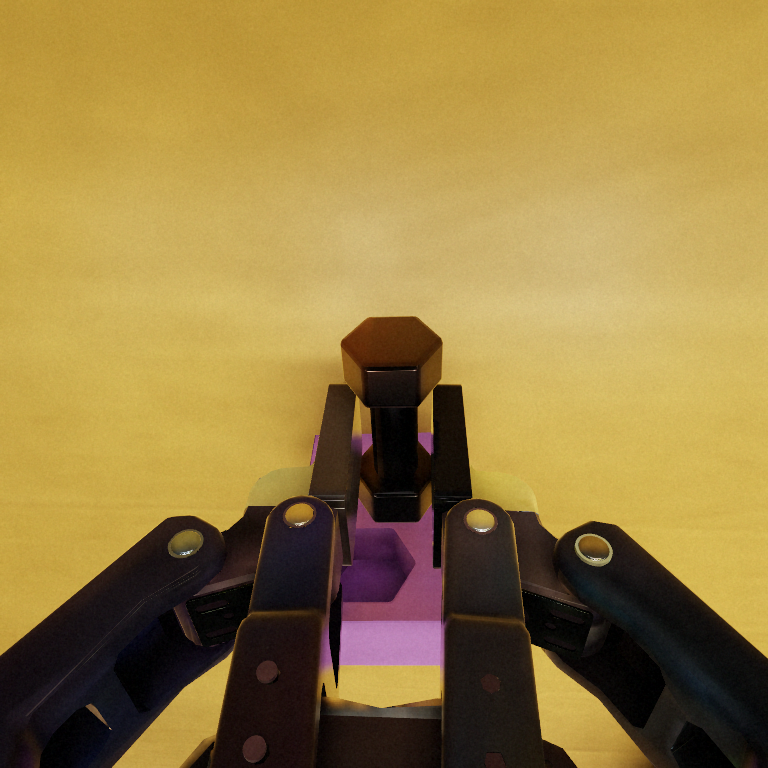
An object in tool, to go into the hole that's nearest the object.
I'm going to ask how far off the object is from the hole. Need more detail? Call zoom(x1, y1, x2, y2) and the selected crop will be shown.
zoom(230, 260, 590, 620)
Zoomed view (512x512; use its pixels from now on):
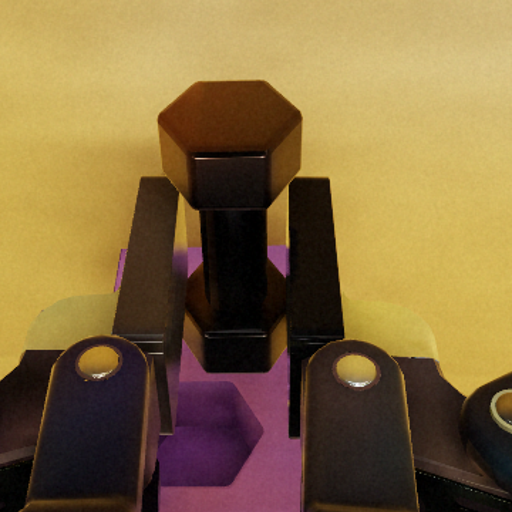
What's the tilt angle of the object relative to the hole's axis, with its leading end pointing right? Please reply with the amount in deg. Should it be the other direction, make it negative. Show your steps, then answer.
Leading end at (237, 336)
30 mm back along its center line: (233, 211)
If it were straight, that would be at (229, 211)
The difference has a component of 3.5 px right
At about 6.25 px/mm, that's 3.5 / 6.25 = 0.6 mm
Its back end leans asin(0.6 / 30) = 1° that way, so its leading end points left
So: -1
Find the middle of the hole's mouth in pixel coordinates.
(196, 431)
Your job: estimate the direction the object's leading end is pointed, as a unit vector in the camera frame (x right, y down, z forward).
[0.04, 0.78, 0.62]
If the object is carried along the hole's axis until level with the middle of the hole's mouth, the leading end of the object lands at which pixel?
(243, 428)
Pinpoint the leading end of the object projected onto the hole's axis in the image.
(185, 339)
